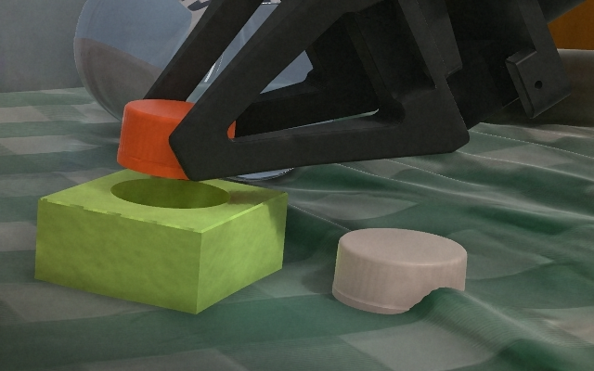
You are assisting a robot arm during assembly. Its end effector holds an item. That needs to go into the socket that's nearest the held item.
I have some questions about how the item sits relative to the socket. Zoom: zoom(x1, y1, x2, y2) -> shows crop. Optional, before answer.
zoom(100, 50, 300, 250)
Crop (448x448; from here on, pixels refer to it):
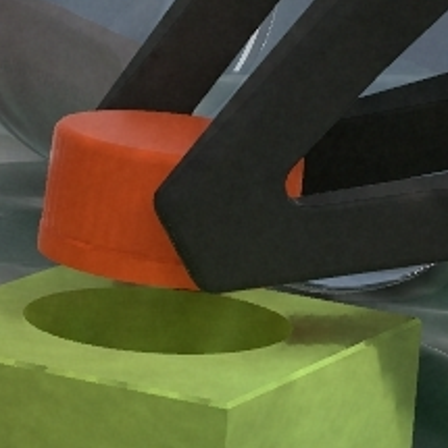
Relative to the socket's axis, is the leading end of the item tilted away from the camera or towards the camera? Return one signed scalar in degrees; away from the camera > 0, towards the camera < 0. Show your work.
If it were straight, the item would be seen about 77° from end-on
It's seen about 78° from end-on
Its upper end leans 78 - 77 = 1° away from the camera, so its leading end points towards the camera
Final answer: -1
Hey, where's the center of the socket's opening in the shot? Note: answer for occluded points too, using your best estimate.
[158, 319]
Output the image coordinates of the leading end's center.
[166, 258]
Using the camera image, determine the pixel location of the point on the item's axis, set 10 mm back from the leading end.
[174, 183]
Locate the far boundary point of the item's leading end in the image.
[167, 232]
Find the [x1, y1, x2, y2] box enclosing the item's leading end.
[37, 229, 293, 290]
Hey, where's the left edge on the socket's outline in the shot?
[23, 310]
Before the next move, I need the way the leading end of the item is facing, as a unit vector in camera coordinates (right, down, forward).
[-0.13, 0.97, 0.22]
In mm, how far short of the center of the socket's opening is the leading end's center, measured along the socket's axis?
8.1 mm
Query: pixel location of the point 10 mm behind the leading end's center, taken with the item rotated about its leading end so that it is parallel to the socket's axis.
[171, 183]
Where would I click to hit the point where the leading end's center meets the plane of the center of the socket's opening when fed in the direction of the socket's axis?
[162, 319]
